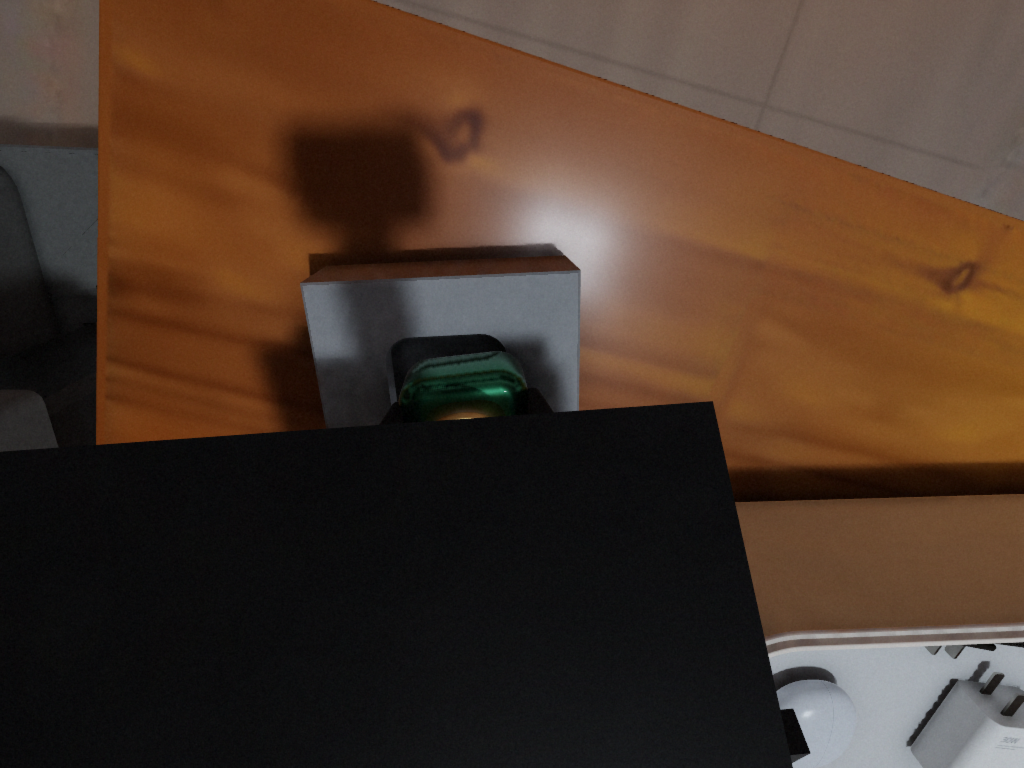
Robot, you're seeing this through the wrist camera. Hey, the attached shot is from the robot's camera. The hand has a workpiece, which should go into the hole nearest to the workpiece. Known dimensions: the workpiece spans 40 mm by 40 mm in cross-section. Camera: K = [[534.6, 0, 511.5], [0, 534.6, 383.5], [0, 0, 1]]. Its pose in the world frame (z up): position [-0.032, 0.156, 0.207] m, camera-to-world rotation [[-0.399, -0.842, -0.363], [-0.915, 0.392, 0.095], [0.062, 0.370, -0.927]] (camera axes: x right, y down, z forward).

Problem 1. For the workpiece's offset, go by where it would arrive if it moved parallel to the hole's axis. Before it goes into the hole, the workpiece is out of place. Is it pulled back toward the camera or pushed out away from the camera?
Pushed out
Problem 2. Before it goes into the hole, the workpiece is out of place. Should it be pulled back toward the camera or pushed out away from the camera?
Pulled back
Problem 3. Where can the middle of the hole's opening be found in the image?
(449, 392)
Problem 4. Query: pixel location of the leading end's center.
(468, 406)
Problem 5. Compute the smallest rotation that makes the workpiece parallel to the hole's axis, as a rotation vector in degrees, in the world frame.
[0, 0, 0]
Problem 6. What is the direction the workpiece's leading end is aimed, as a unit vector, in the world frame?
[0.00, 0.00, -1.00]
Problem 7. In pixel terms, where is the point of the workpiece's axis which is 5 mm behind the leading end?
(468, 412)
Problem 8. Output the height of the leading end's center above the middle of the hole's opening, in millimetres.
2 mm
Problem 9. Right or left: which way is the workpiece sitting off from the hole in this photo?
right
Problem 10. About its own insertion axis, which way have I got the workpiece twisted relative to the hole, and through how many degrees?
Counterclockwise, through 4 degrees.
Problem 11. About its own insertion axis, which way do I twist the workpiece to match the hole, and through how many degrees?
Clockwise, through 4 degrees.
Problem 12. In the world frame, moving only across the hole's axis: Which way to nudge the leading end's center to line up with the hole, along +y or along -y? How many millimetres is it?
+y, 4 mm
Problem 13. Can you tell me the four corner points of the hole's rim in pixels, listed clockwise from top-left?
(382, 338), (506, 332), (510, 441), (396, 448)
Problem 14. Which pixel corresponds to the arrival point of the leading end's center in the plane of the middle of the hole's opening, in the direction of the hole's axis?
(468, 403)
